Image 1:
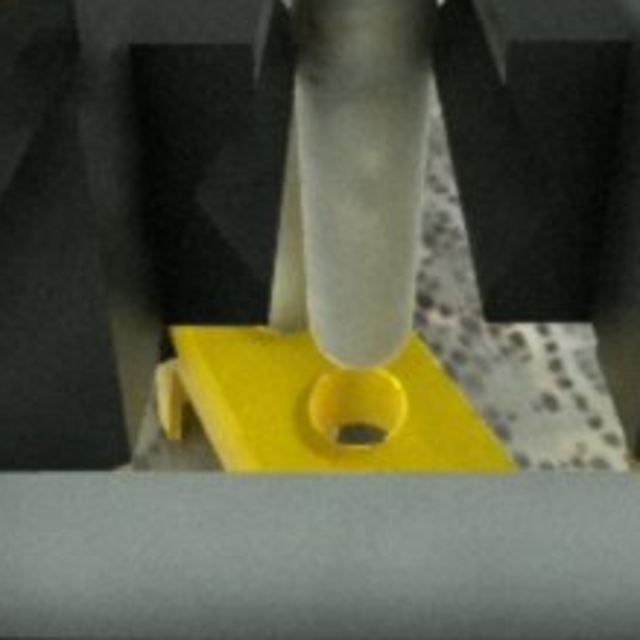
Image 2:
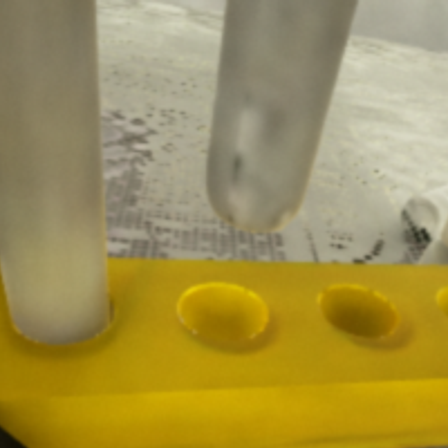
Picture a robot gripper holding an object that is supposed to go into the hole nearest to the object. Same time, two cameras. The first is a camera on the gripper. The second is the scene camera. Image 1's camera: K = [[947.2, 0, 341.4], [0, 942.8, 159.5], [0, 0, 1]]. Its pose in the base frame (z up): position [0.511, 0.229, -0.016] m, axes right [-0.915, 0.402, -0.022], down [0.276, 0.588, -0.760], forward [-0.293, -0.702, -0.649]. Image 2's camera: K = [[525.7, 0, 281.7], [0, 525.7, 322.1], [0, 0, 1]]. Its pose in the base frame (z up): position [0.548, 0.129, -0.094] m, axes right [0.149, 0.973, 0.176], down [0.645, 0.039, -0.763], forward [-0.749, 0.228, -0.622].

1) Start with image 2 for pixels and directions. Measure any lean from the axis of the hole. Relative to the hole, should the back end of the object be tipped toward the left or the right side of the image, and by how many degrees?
Toward the left side, 2 degrees
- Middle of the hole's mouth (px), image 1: [357, 403]
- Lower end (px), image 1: [360, 340]
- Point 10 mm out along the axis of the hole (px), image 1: [356, 368]
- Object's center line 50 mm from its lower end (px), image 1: [363, 90]
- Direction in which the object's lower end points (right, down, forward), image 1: [0.00, 0.74, 0.67]
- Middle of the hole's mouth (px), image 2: [223, 310]
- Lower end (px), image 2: [250, 216]
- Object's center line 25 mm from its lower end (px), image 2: [282, 49]
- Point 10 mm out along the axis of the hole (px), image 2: [229, 264]
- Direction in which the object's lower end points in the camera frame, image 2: [-0.21, 0.76, 0.61]
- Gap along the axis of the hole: 19.7 mm
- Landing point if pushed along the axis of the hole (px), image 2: [235, 311]
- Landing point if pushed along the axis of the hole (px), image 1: [361, 413]
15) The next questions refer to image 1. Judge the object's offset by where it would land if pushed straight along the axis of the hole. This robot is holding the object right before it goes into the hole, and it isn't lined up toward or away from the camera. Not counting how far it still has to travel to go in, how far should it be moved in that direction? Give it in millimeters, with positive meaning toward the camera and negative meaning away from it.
-2.1 mm
